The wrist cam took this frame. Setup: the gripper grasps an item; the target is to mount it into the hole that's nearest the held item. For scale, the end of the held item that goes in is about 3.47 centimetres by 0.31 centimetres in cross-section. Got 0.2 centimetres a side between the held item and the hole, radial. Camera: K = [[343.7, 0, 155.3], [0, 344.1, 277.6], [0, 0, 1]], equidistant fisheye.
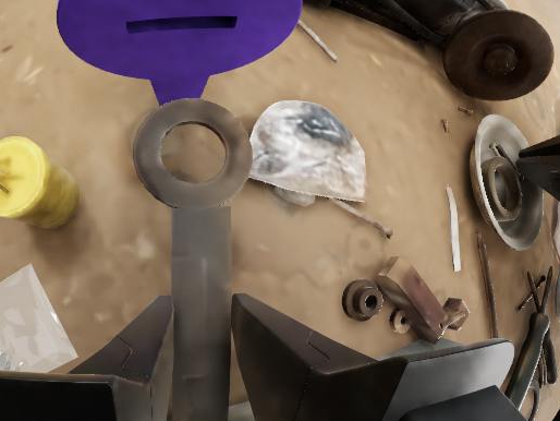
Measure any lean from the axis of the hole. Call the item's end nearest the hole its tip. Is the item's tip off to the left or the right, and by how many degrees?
The right, 4.1°
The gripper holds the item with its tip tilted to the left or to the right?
The tip is tilted to the right.
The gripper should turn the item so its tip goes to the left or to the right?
So the tip goes to the left.
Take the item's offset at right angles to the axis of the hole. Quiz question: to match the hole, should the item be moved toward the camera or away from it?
Toward it
